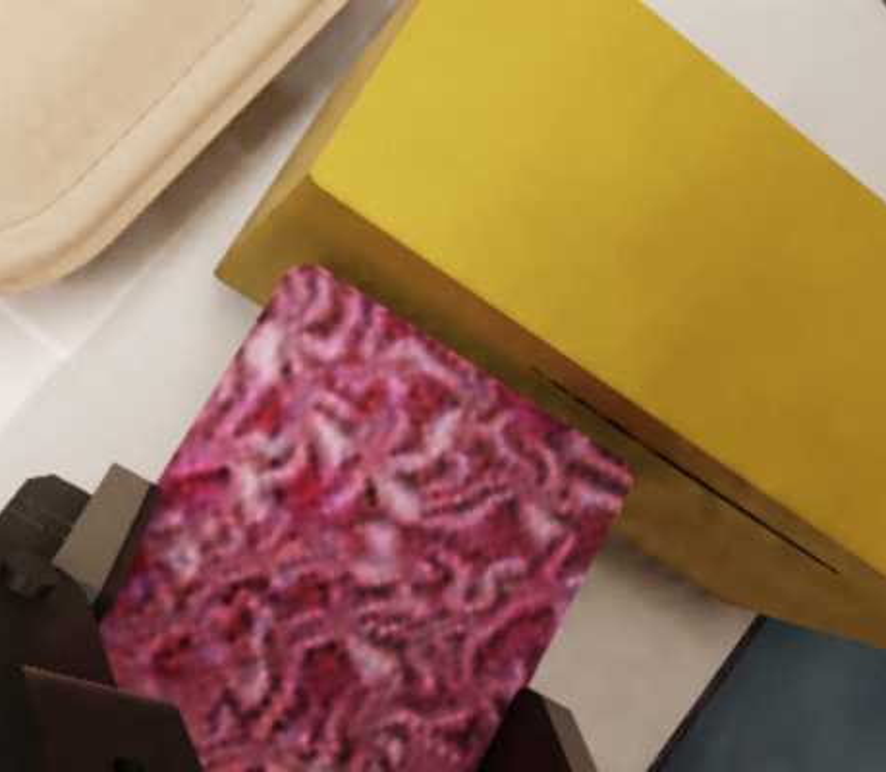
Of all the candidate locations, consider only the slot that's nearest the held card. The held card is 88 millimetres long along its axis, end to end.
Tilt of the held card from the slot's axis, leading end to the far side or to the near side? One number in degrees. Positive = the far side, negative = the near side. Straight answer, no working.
-3
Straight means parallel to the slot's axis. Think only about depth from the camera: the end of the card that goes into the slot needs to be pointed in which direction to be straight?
Away from the camera
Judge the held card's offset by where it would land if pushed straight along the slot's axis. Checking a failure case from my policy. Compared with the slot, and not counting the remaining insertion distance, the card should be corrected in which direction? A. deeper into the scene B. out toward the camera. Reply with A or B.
A
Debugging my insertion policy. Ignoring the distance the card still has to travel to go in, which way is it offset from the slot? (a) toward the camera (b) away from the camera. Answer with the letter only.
a
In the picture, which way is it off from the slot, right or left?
left
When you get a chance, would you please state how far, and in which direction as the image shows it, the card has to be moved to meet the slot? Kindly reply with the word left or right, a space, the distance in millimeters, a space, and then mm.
right 33 mm
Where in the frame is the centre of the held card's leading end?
[477, 366]
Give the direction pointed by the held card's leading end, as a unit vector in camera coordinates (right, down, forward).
[0.49, -0.86, 0.16]
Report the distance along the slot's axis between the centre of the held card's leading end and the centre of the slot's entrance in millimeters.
3 mm
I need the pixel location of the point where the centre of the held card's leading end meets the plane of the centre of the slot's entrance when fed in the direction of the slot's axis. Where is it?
[489, 346]
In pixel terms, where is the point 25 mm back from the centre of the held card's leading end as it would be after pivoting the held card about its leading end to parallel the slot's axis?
[383, 526]
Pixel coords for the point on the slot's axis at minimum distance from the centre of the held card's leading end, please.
[679, 496]
